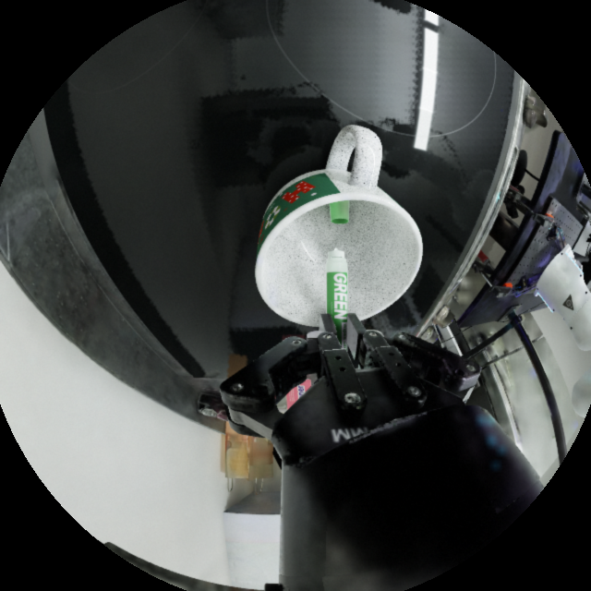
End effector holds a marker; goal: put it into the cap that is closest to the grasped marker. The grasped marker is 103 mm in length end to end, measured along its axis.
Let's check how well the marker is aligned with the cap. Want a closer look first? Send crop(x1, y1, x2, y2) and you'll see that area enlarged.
crop(250, 170, 380, 300)
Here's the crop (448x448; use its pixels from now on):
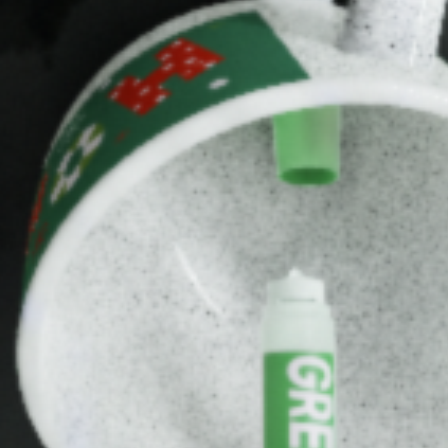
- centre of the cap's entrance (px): [308, 176]
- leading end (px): [295, 268]
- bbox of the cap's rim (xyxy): [279, 166, 336, 185]
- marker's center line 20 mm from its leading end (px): [297, 351]
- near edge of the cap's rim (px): [308, 166]
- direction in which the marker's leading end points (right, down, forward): [0.00, -1.00, 0.02]
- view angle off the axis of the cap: 71°
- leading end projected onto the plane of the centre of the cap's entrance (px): [293, 171]
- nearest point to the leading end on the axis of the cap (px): [310, 272]
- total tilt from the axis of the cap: 2°
